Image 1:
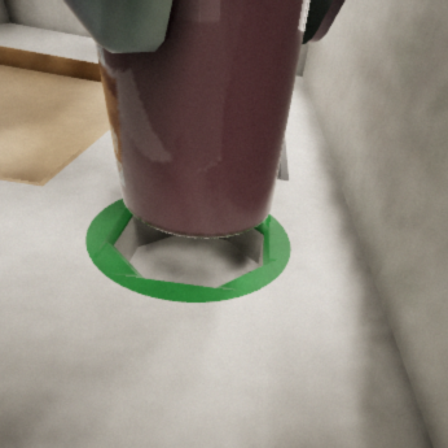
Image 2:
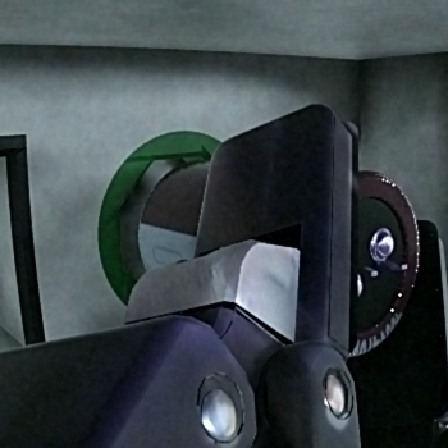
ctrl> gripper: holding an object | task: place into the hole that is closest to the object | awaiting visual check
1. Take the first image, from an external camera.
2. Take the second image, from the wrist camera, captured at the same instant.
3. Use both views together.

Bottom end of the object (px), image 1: x=199, y=201
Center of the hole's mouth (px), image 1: x=194, y=233
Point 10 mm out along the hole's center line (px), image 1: x=195, y=190
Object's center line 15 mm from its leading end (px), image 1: x=200, y=121
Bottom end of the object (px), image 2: x=197, y=230
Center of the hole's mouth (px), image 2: x=185, y=229
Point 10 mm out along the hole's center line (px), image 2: x=212, y=234
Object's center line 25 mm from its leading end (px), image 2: x=277, y=248
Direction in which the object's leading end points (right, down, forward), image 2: [-0.72, -0.02, 0.70]
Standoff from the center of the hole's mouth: 6.9 mm
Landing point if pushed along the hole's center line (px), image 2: x=179, y=226
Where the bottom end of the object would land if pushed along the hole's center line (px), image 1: x=199, y=229

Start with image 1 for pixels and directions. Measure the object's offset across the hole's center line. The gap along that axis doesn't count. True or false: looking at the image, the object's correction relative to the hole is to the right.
False

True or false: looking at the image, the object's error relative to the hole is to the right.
True

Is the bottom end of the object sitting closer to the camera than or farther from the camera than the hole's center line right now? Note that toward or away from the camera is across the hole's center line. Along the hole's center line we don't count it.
Farther

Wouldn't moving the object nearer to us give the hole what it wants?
Yes

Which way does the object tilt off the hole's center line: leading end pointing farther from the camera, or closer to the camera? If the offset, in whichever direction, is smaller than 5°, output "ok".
ok
